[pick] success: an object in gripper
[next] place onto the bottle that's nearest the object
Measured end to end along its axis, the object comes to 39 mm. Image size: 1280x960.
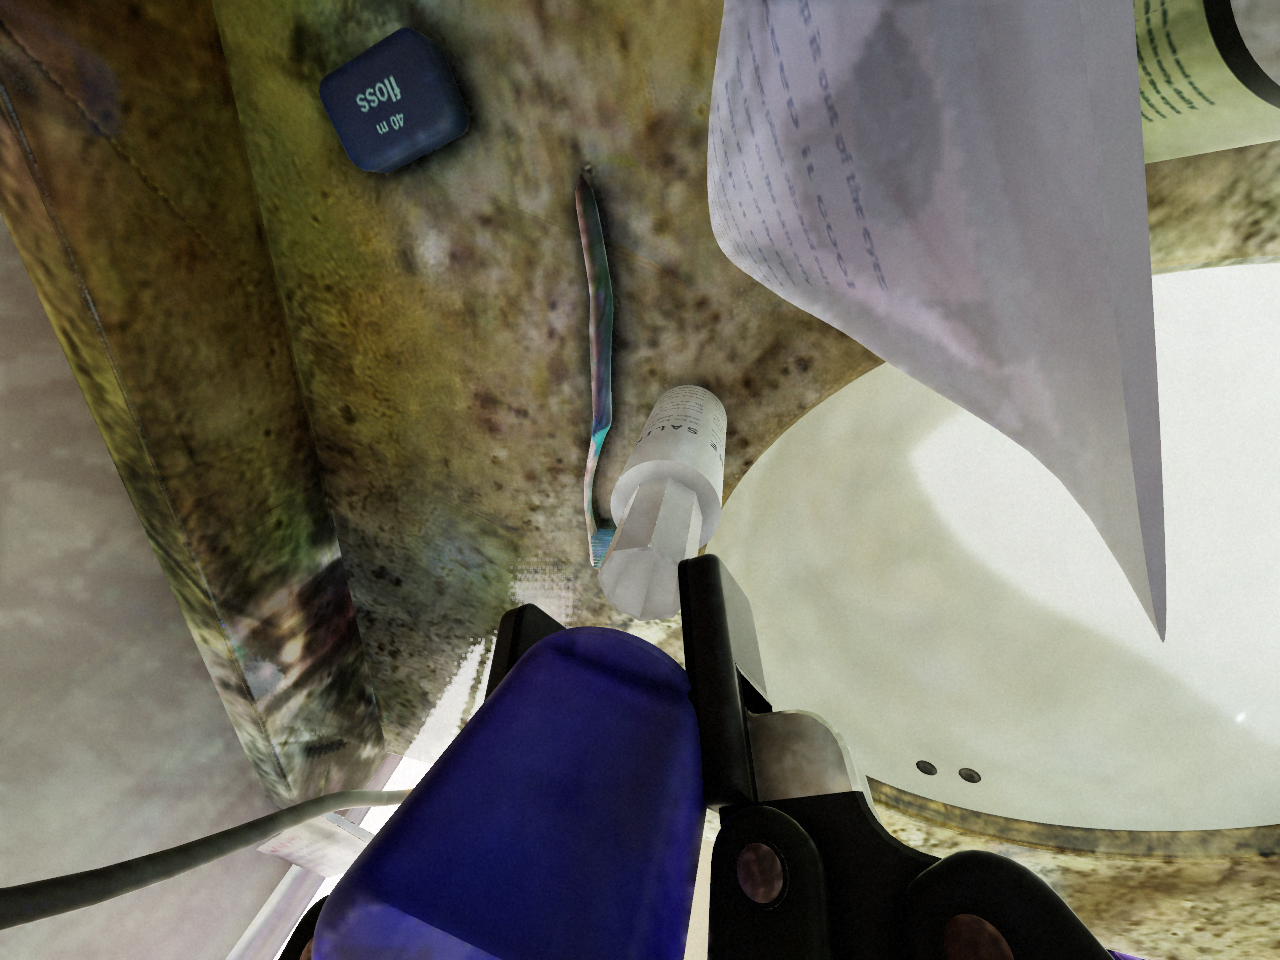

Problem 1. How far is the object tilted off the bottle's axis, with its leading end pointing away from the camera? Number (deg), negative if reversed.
13
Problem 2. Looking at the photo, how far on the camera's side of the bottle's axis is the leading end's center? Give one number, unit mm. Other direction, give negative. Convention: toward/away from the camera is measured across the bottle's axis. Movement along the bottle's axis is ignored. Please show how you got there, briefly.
Leading end at (605, 725), bottle at (643, 585)
Gap along the axis ≈ 42.4 mm
Pushed straight on, it lands at (649, 565)
Its miss has a component of 21.2 px toward the camera
Scale that way ≈ 3.24 px/mm
Offset = 21.2 / 3.24 = 6.5 mm
Answer: 6.5
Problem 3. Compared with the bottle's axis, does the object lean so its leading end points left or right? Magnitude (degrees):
Right, 7°
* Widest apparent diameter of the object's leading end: 221 px
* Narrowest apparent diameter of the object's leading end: 177 px
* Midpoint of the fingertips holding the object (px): (625, 601)
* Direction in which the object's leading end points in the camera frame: [0.24, -0.21, 0.95]
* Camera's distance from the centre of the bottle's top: 11.9 cm
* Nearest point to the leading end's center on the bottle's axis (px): (599, 748)
